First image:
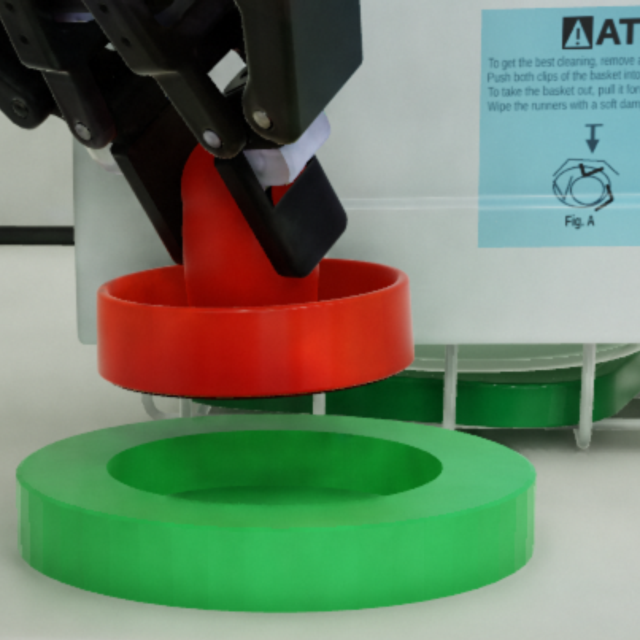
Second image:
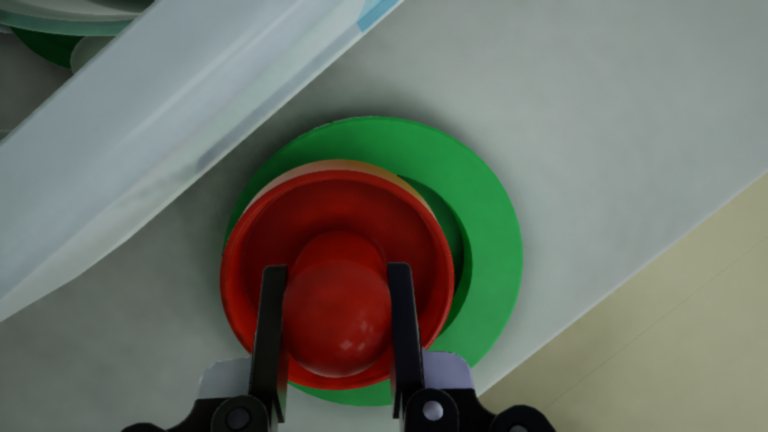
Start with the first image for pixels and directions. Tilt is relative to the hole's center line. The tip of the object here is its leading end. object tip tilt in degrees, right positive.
2

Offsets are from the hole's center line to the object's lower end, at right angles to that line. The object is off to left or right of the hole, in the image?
Left

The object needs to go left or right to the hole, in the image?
Right

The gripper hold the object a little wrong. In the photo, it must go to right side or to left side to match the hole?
Right side

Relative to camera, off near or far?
Far

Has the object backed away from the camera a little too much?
Yes

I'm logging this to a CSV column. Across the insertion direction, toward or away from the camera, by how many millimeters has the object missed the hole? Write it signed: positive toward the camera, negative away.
-16.2
